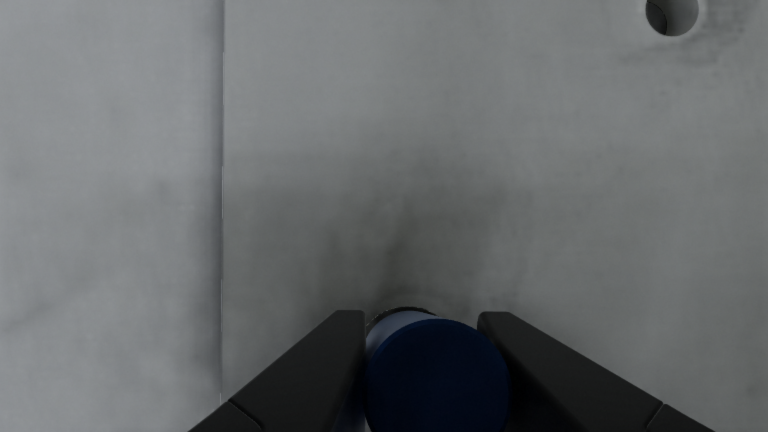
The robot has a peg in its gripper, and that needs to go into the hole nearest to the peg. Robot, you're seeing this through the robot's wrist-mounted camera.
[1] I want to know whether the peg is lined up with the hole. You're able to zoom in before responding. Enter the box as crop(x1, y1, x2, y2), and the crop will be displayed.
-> crop(280, 202, 510, 432)
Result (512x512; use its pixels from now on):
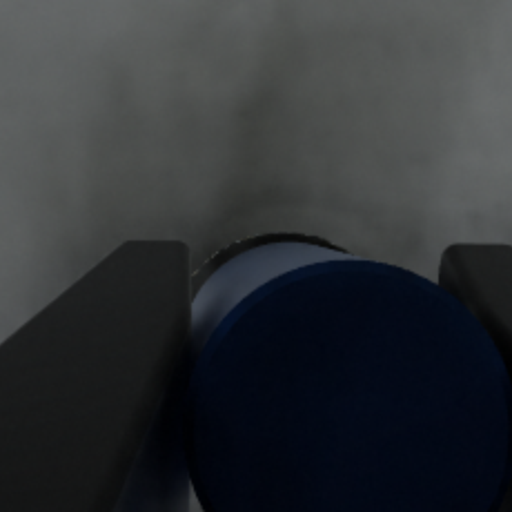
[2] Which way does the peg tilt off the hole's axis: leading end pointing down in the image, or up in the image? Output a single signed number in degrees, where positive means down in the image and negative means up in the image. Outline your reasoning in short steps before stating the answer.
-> Leading end at [288, 350]
30 mm back along its center line: [320, 390]
If it were straight, that would be at [329, 456]
The difference has a component of 65.1 px up in the image
At about 17.28 px/mm, that's 65.1 / 17.28 = 3.8 mm
Its tail end leans asin(3.8 / 30) = 7° that way, so its leading end points down in the image
Answer: 7
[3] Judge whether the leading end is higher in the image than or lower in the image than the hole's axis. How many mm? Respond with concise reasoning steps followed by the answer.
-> Leading end at [288, 350], hole at [282, 347]
Gap along the axis ≈ 2.0 mm
Pushed straight in, it lands at [286, 344]
Its miss has a component of 2.8 px up in the image
Scale that way ≈ 13.27 px/mm
Offset = 2.8 / 13.27 = 0.2 mm
Answer: higher, 0.2 mm
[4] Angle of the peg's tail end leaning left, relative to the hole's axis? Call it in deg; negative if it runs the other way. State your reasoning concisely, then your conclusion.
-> Leading end at [288, 350]
30 mm back along its center line: [320, 390]
If it were straight, that would be at [329, 456]
The difference has a component of 8.5 px left
At about 17.33 px/mm, that's 8.5 / 17.33 = 0.5 mm
Its tail end leans asin(0.5 / 30) = 1° that way, so its leading end points right
Answer: 1
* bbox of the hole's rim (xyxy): [168, 233, 397, 461]
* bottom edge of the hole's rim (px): [282, 462]
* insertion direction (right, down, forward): [-0.05, -0.03, 1.00]
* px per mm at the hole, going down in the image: 13.3
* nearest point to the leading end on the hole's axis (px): [284, 353]
